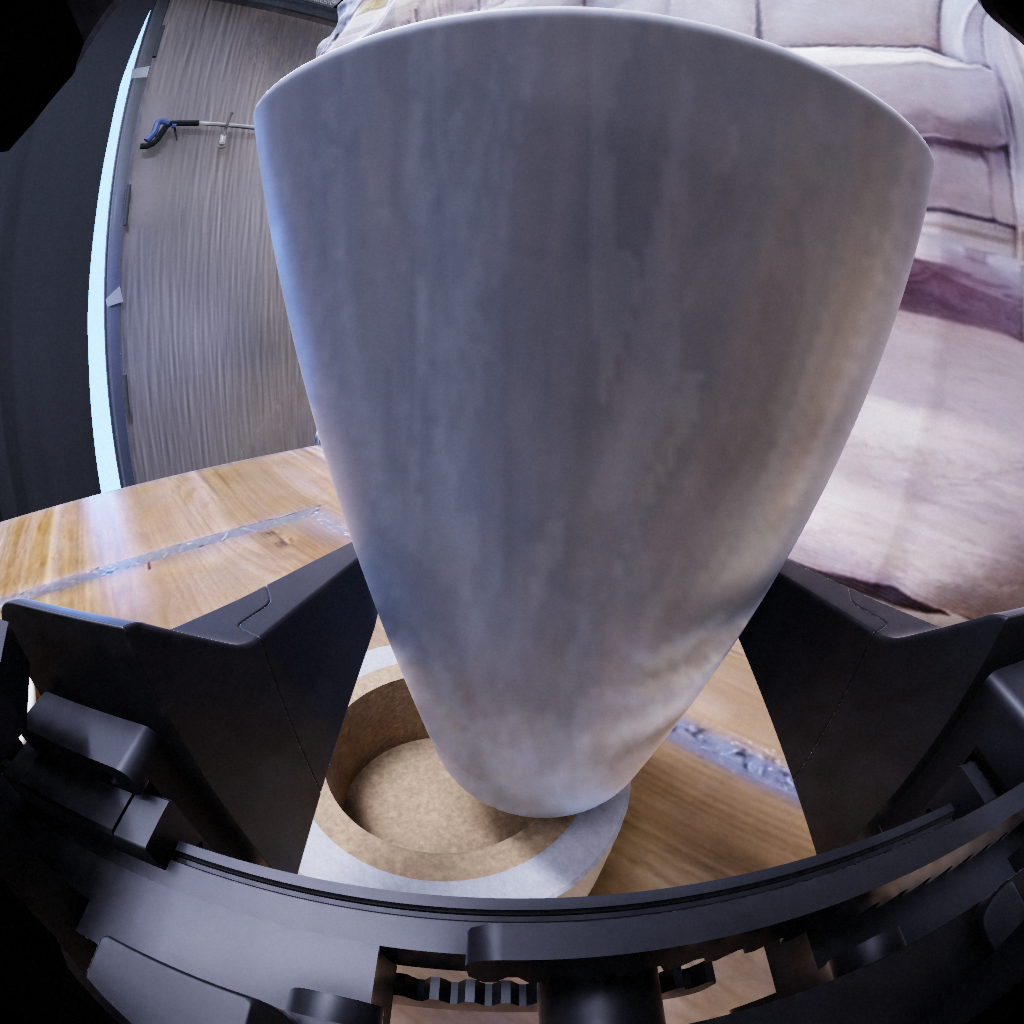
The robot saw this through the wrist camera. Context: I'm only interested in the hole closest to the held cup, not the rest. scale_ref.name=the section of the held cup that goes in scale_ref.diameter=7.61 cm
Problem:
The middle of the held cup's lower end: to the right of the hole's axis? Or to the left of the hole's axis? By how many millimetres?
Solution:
right, 31 mm

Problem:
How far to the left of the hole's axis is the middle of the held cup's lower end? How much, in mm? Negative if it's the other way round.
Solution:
-31

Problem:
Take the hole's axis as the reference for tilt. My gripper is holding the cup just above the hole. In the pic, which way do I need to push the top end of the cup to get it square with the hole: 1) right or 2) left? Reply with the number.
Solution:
1

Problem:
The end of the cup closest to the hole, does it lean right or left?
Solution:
It leans right.

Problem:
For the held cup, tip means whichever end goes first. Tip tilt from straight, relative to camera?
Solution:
16° away from the camera.

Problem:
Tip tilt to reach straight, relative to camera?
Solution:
16° toward the camera.

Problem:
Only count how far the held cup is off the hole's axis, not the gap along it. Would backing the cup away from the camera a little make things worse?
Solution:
Yes

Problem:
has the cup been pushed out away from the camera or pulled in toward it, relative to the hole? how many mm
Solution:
pushed out away from the camera, 8 mm

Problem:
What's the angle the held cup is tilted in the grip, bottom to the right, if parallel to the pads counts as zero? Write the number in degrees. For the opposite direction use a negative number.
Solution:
0

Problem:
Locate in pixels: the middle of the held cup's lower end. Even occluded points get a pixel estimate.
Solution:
[542, 714]

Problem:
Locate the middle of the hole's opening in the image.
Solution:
[442, 750]

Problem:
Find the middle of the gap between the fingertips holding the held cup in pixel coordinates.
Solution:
[549, 561]

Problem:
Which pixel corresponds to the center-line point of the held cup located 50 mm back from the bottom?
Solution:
[555, 614]

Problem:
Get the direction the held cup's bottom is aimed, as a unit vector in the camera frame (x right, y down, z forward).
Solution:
[-0.01, 0.79, 0.61]

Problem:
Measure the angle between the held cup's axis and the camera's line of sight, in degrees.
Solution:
29°

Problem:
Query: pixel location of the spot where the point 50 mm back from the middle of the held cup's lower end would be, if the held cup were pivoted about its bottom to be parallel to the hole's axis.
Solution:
[561, 580]
